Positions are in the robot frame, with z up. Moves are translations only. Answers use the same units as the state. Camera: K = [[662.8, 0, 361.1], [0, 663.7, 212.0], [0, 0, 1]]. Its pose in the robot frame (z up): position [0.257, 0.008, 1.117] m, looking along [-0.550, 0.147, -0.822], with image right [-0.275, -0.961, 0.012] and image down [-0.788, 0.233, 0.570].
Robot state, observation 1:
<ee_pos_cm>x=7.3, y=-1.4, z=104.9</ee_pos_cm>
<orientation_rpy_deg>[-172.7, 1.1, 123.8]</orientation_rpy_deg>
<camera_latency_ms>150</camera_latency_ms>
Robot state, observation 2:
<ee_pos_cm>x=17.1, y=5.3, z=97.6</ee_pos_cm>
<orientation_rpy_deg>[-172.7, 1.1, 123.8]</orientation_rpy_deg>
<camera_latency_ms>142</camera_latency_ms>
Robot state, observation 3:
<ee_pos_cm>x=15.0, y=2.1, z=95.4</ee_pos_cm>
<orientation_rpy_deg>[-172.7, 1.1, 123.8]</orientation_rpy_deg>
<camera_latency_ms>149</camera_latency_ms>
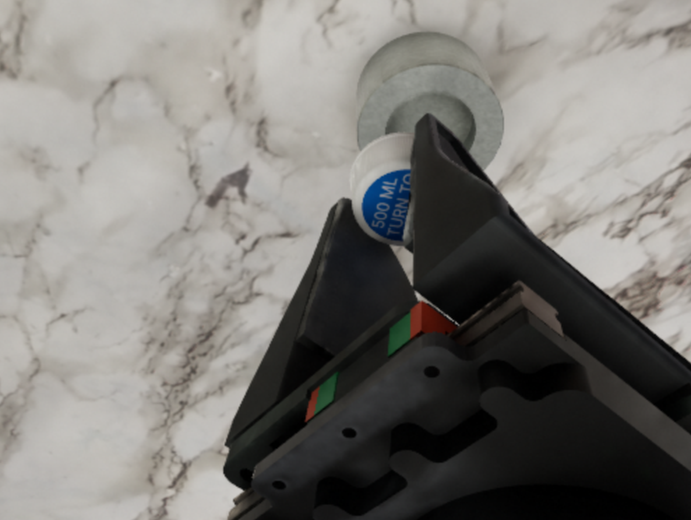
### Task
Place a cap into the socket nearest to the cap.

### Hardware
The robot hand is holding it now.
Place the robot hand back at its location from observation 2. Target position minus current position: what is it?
x=2.1, y=3.2, z=2.2
